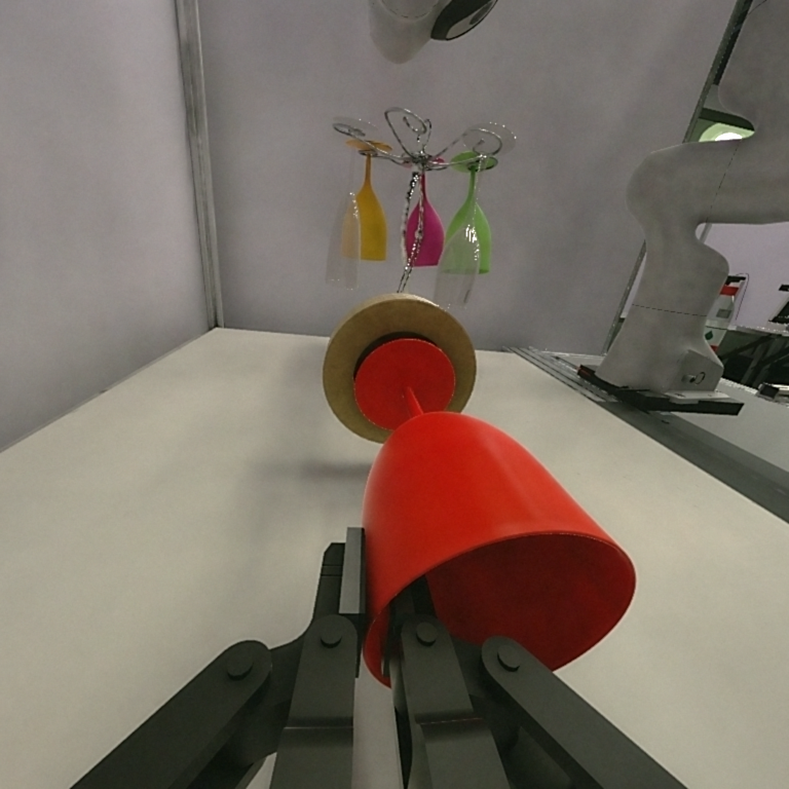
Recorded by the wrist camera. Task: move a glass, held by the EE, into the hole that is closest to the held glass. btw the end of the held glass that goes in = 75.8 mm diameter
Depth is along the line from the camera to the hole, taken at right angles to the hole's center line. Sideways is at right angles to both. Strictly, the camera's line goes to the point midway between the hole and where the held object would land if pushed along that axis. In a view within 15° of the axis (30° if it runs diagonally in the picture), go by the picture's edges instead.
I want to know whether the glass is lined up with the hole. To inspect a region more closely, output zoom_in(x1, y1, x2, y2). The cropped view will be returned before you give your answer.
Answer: zoom_in(210, 250, 700, 740)
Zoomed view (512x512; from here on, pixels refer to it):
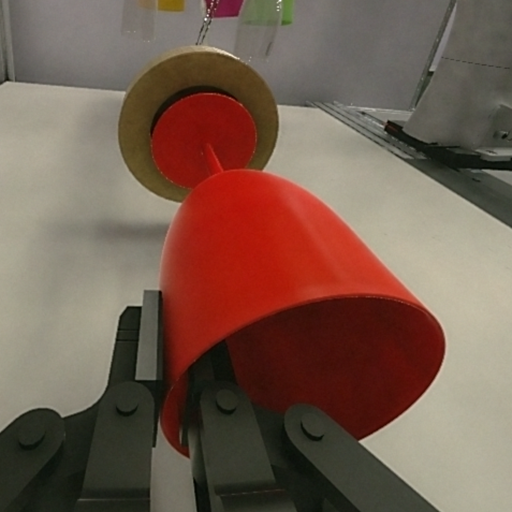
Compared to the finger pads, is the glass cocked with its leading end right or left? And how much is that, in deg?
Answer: 4° left
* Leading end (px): (204, 143)
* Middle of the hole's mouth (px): (200, 135)
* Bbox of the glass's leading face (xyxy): [151, 93, 255, 188]
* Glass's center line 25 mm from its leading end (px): (211, 160)
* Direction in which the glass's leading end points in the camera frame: [-0.15, -0.45, 0.88]
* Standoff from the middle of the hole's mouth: 16.5 mm
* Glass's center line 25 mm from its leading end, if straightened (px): (210, 158)
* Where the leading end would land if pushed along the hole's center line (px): (201, 135)
